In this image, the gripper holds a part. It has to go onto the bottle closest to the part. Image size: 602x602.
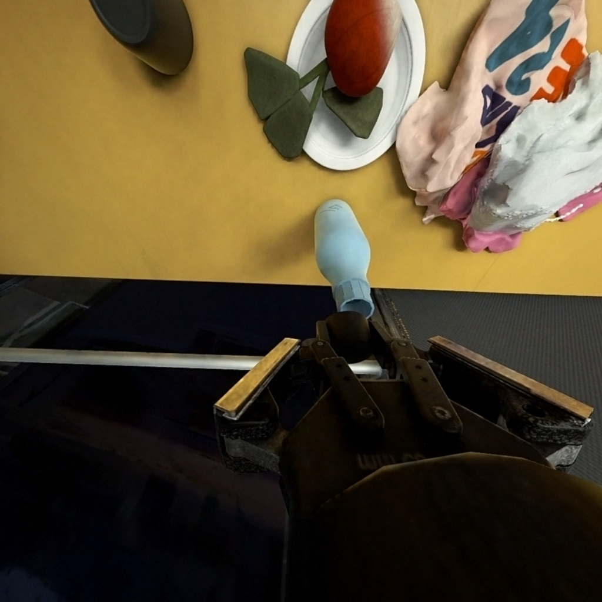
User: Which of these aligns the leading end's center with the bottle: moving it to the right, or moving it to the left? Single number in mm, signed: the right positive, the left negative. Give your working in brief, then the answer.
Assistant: Leading end at (344,325), bottle at (355,311)
Gap along the axis ≈ 13.0 mm
Pushed straight on, it lands at (342,314)
Its miss has a component of 13.4 px to the left
Scale that way ≈ 1.14 px/mm
Offset = 13.4 / 1.14 = 11.8 mm
So: 11.8

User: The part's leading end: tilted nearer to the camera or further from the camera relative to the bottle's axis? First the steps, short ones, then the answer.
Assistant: Leading end at (344,325)
20 mm back along its center line: (348,345)
If it were straight, that would be at (348,344)
The difference has a component of 1.1 px further from the camera
At about 0.78 px/mm, that's 1.1 / 0.78 = 1.4 mm
Its back end leans asin(1.4 / 20) = 4° that way, so its leading end points nearer to the camera
So: nearer

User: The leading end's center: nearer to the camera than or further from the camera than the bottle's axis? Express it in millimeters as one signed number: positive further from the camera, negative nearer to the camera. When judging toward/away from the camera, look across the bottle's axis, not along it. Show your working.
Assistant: Leading end at (344,325), bottle at (355,311)
Gap along the axis ≈ 13.0 mm
Pushed straight on, it lands at (342,314)
Its miss has a component of 1.1 px further from the camera
Scale that way ≈ 0.79 px/mm
Offset = 1.1 / 0.79 = 1.4 mm
So: 1.4
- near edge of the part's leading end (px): (341,311)
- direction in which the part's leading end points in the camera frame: [0.02, -0.70, 0.71]
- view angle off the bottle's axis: 45°
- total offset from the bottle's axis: 11.9 mm
